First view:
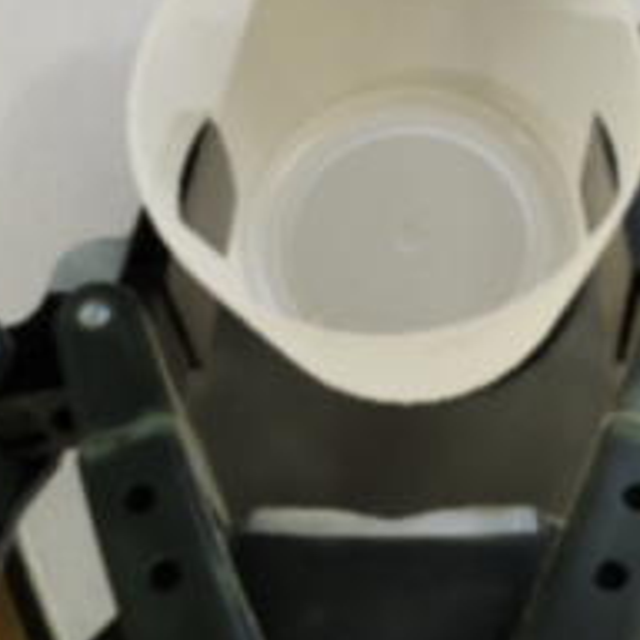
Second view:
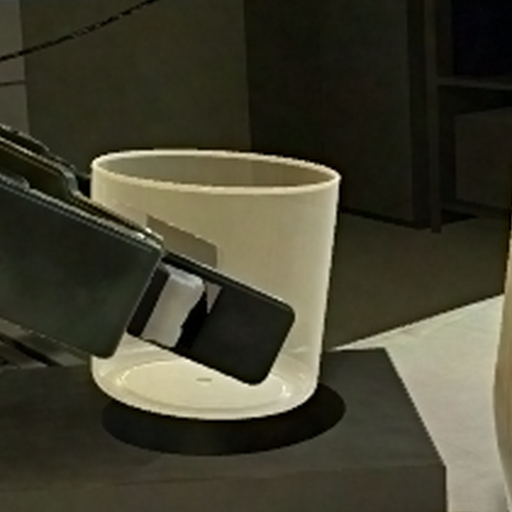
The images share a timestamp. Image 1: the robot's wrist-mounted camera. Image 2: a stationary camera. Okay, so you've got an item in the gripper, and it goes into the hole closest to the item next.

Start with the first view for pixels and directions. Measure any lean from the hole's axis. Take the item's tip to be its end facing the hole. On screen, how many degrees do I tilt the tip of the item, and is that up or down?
6.4°, up
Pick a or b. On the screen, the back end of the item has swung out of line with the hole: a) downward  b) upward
b
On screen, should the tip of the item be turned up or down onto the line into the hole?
up
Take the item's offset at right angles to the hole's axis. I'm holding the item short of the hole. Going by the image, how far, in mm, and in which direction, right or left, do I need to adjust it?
3 mm, right
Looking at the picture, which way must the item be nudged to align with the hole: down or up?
Up
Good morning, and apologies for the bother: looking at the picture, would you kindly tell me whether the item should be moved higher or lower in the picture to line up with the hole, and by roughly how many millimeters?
Higher, by 4 mm
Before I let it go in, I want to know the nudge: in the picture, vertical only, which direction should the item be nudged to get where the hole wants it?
Up
